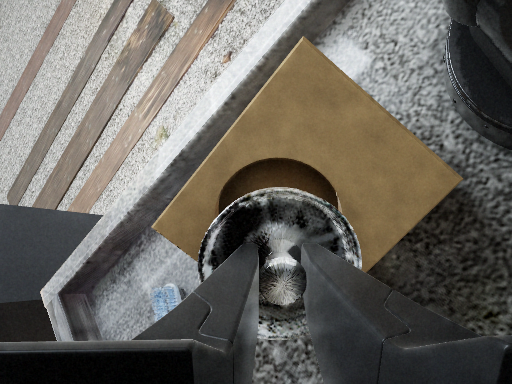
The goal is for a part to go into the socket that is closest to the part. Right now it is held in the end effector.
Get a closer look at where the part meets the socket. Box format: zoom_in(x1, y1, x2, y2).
zoom_in(150, 90, 400, 340)
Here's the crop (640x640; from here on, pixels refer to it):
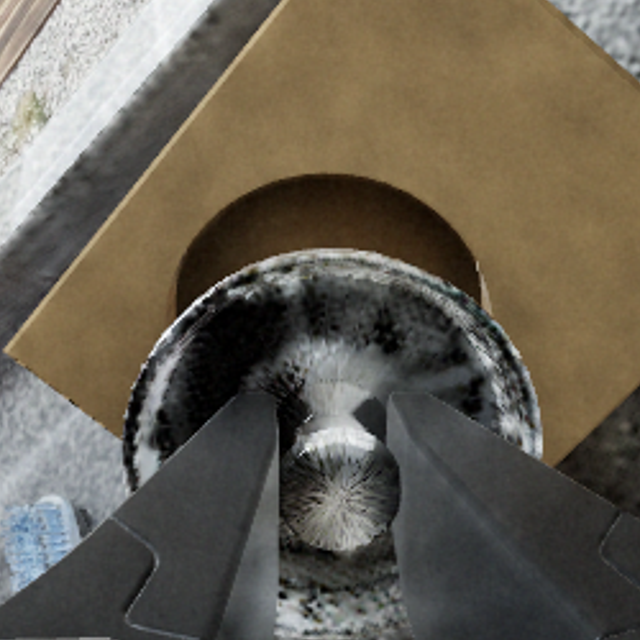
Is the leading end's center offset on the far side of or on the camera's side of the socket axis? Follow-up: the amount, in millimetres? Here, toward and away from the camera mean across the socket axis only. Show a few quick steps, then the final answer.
Leading end at (327, 427), socket at (326, 334)
Gap along the axis ≈ 30.0 mm
Pushed straight in, it lands at (328, 335)
Its miss has a component of 1.0 px away from the camera
Scale that way ≈ 6.6 px/mm
Offset = 1.0 / 6.6 = 0.2 mm
Final answer: far side, 0.2 mm
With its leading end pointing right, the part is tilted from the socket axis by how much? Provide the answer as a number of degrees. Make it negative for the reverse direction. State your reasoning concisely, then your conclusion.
Leading end at (327, 427)
10 mm back along its center line: (334, 467)
If it were straight, that would be at (326, 469)
The difference has a component of 8.1 px right
At about 9.64 px/mm, that's 8.1 / 9.64 = 0.8 mm
Its back end leans asin(0.8 / 10) = 5° that way, so its leading end points left
Final answer: -5
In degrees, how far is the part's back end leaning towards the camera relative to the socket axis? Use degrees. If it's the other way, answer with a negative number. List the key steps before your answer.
Leading end at (327, 427)
10 mm back along its center line: (334, 467)
If it were straight, that would be at (326, 469)
The difference has a component of 2.4 px towards the camera
At about 8.68 px/mm, that's 2.4 / 8.68 = 0.3 mm
Its back end leans asin(0.3 / 10) = 2° that way, so its leading end points away from the camera
Final answer: +2
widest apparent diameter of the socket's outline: 328 px
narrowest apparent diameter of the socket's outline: 306 px
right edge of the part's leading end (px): (513, 426)
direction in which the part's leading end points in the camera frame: [-0.02, -0.25, 0.97]
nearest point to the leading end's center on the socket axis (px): (324, 426)
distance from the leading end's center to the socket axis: 0.3 mm
